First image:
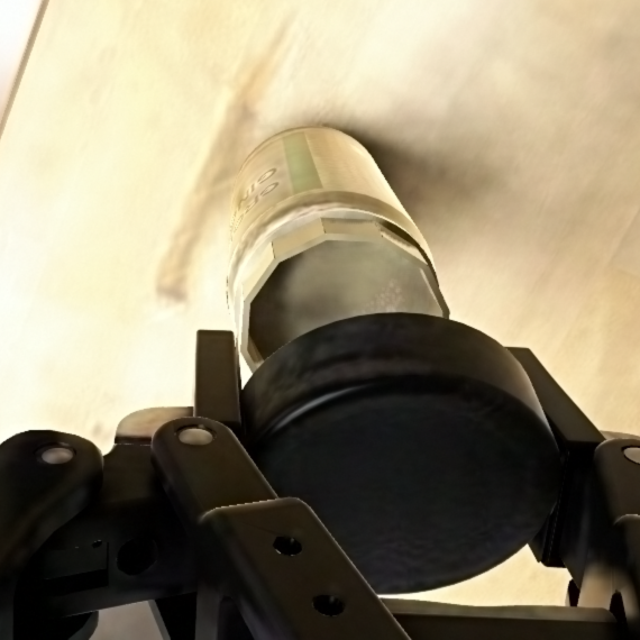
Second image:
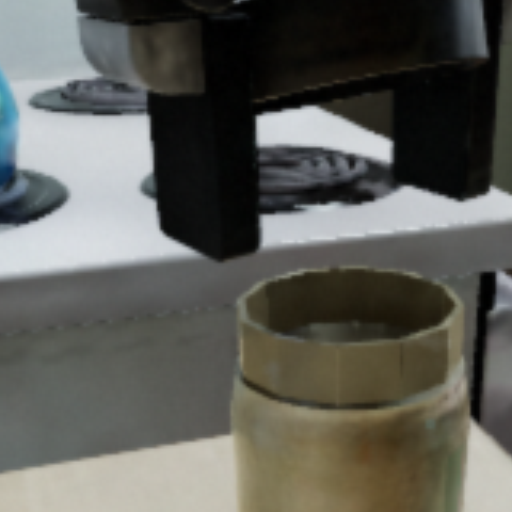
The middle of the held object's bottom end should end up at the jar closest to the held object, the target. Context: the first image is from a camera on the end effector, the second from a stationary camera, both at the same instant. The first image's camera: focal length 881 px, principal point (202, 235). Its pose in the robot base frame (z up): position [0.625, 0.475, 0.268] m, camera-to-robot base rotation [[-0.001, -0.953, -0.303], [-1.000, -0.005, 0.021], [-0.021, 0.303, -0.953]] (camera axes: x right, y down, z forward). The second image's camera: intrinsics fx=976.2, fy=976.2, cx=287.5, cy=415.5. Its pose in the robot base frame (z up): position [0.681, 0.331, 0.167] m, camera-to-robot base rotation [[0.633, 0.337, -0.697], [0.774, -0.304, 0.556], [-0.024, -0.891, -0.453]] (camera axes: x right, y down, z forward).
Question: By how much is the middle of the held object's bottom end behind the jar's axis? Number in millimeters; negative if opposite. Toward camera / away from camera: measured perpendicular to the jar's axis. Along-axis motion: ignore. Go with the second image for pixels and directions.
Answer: -1

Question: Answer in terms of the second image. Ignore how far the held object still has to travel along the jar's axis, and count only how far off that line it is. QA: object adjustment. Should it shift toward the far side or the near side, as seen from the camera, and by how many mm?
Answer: Far side, 1 mm

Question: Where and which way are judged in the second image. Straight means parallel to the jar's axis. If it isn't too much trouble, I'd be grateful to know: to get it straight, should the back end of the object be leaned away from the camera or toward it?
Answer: Toward

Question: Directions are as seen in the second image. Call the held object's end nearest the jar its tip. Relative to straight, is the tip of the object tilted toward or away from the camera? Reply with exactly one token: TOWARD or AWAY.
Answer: TOWARD

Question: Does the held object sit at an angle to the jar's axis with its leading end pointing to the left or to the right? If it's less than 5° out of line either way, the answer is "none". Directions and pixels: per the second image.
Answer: Right

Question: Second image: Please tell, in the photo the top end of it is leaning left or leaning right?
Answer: left
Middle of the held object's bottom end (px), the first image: (381, 426)
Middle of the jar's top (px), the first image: (343, 332)
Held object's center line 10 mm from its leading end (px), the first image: (390, 473)
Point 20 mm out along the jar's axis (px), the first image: (358, 376)
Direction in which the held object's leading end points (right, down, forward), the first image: [0.02, -0.54, 0.84]
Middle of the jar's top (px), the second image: (349, 302)
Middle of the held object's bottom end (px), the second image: (345, 94)
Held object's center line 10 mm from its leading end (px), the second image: (335, 33)
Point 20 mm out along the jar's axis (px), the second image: (349, 197)
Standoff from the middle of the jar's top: 38 mm
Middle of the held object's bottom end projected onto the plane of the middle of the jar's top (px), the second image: (345, 303)
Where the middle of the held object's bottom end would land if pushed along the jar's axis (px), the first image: (348, 331)

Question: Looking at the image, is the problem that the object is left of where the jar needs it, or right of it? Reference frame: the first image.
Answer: It's right of it.

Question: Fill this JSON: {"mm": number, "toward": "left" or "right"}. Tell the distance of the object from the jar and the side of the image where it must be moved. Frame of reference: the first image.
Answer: {"mm": 1, "toward": "left"}
